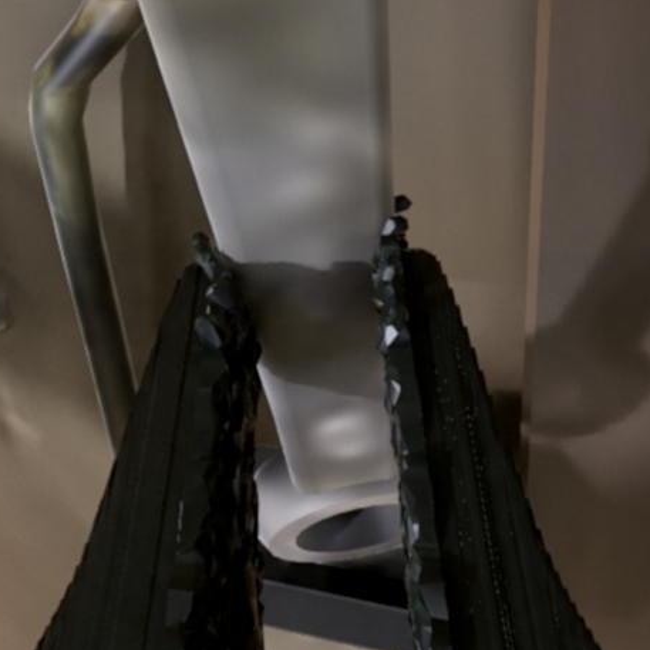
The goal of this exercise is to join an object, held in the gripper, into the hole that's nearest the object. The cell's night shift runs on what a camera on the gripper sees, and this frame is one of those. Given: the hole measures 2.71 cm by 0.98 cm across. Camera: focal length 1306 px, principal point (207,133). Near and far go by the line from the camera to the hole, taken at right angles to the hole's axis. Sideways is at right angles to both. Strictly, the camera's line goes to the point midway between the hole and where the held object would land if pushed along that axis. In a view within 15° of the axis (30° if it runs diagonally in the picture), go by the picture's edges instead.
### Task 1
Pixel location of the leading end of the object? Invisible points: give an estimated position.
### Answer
(358,525)
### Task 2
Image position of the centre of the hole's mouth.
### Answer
(340,561)
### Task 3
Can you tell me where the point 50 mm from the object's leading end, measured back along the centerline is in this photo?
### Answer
(331,386)
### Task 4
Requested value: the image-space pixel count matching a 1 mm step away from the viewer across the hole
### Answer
6.7
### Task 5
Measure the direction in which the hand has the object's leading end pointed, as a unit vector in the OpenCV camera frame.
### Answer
[0.15, 0.55, 0.82]
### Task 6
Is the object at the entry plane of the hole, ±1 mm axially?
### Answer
no
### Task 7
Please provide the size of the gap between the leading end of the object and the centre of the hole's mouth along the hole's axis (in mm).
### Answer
18.7 mm
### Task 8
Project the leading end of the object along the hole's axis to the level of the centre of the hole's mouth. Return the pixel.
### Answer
(372,559)
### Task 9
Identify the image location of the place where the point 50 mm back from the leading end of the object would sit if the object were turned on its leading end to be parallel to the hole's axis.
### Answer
(305,396)
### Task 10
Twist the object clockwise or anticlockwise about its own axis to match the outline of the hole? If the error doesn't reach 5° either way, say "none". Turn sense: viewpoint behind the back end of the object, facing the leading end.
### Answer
clockwise
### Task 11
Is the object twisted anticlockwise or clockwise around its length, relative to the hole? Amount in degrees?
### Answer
anticlockwise, 24°
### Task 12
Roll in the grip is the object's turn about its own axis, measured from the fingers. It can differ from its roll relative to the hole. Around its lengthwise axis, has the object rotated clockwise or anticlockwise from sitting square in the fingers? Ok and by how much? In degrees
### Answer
anticlockwise, 11°
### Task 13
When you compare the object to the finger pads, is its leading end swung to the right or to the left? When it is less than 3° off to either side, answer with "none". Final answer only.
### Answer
none
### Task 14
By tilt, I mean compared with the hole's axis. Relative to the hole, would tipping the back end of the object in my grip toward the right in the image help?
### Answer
No
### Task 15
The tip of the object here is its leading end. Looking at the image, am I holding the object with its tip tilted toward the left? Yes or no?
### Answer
Yes
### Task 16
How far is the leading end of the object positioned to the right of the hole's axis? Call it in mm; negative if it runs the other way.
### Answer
4.5
